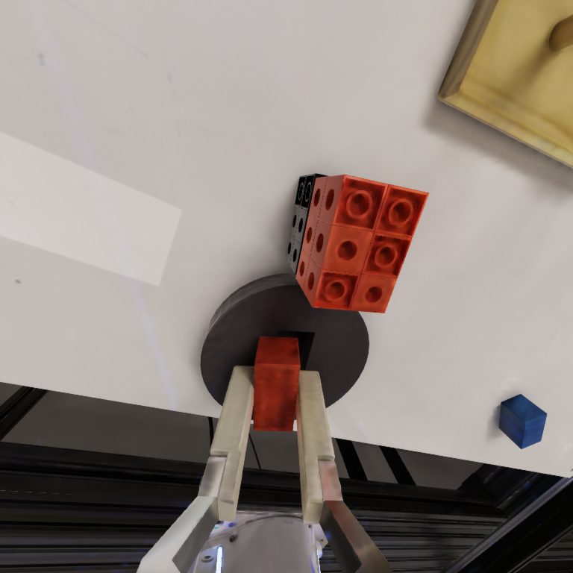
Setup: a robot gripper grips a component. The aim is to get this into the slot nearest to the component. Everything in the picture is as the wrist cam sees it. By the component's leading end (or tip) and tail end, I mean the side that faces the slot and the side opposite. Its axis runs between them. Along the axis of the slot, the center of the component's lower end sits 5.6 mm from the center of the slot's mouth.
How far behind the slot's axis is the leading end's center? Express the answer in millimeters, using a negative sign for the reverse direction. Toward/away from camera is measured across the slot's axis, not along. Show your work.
Leading end at (276, 369), slot at (289, 363)
Gap along the axis ≈ 5.6 mm
Pushed straight in, it lands at (275, 364)
Its miss has a component of 2.7 px toward the viewer
Scale that way ≈ 0.97 px/mm
Offset = 2.7 / 0.97 = 2.8 mm
Answer: -2.8
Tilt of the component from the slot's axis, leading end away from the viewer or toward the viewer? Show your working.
If it were straight, the component would be seen about 43° from end-on
It's seen about 42° from end-on
Its tail end leans 43 - 42 = 1° toward the viewer, so its leading end points away from the viewer
Answer: Away
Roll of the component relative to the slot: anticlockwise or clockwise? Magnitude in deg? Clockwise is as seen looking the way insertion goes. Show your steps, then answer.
Across its leading end, its midline runs from (258, 368) to (294, 369)
Matched to the slot, that would run from (258, 366) to (294, 371)
So it's rolled about 6° anticlockwise
Answer: 6° anticlockwise
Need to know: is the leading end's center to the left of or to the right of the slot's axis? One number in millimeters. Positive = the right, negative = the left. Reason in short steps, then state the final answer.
Leading end at (276, 369), slot at (289, 363)
Gap along the axis ≈ 5.6 mm
Pushed straight in, it lands at (275, 364)
Its miss has a component of 13.9 px to the left
Scale that way ≈ 1.25 px/mm
Offset = 13.9 / 1.25 = 11.1 mm
Answer: -11.1
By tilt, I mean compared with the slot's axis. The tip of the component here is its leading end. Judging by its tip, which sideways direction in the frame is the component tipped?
Right
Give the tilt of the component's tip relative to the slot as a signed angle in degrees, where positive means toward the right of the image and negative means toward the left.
+9°
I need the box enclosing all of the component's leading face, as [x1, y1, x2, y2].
[257, 335, 298, 398]
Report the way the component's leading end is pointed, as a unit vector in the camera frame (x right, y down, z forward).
[-0.01, -0.38, 0.92]
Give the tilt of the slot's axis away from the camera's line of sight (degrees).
43
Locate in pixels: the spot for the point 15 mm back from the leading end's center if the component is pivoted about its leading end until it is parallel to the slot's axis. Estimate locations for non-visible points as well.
(279, 384)
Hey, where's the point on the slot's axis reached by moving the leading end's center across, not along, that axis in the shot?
(290, 368)
